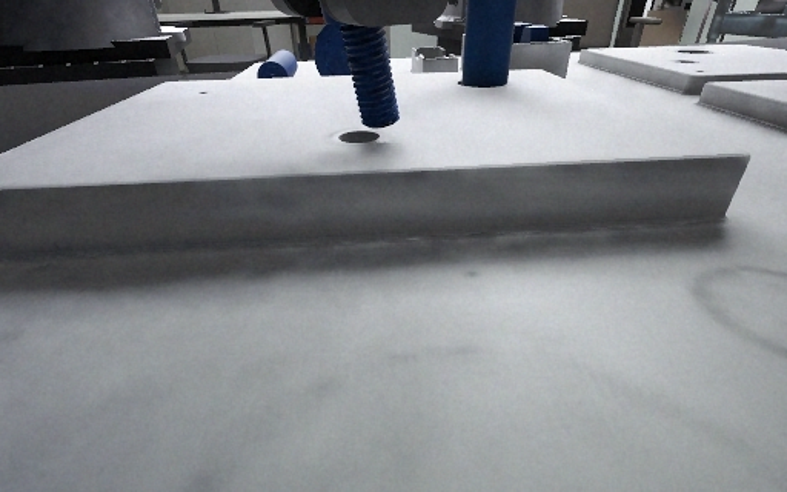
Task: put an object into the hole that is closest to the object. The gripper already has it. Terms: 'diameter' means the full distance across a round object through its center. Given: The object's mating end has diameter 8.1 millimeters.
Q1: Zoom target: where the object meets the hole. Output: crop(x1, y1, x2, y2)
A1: crop(310, 10, 490, 190)
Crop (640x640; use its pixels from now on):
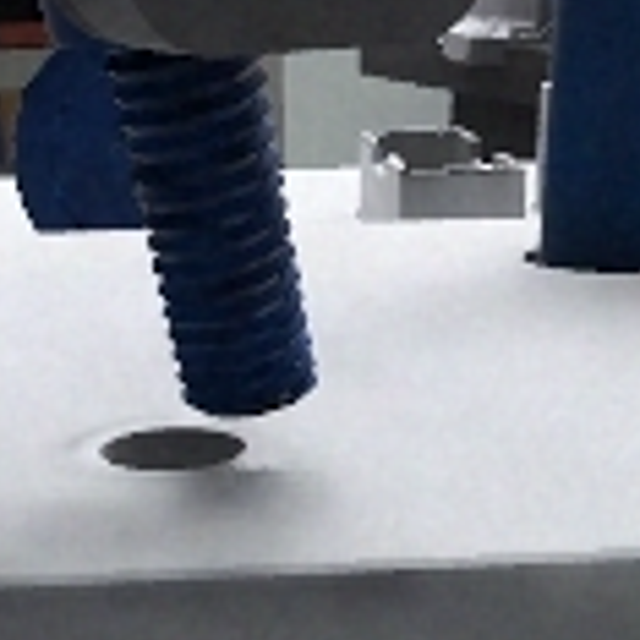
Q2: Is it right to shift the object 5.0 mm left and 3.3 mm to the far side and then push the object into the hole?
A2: Not yet. Swing the object's top 9° right and 8° to the far side, pivoting on its lower end. Then make that move, and push it straight in.
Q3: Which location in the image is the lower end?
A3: (250, 391)
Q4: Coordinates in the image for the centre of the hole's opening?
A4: (171, 446)
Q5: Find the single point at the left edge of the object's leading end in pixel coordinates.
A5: (182, 404)
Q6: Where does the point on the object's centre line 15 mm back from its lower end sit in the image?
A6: (196, 122)
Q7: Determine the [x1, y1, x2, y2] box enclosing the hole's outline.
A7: [99, 426, 243, 468]
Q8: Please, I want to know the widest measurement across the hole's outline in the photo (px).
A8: 144 px
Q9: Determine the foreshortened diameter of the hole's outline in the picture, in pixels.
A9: 42 px
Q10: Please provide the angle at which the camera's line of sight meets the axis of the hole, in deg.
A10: 74°
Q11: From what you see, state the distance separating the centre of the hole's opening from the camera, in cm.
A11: 9.4 cm
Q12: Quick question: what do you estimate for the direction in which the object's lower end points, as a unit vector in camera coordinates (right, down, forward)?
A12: [0.17, 0.75, 0.64]
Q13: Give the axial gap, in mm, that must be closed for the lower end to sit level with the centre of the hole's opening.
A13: 4.1 mm
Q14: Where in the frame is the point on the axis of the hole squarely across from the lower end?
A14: (167, 380)
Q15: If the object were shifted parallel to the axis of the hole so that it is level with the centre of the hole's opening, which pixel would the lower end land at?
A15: (253, 459)
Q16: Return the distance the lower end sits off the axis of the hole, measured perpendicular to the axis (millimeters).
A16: 6.0 mm
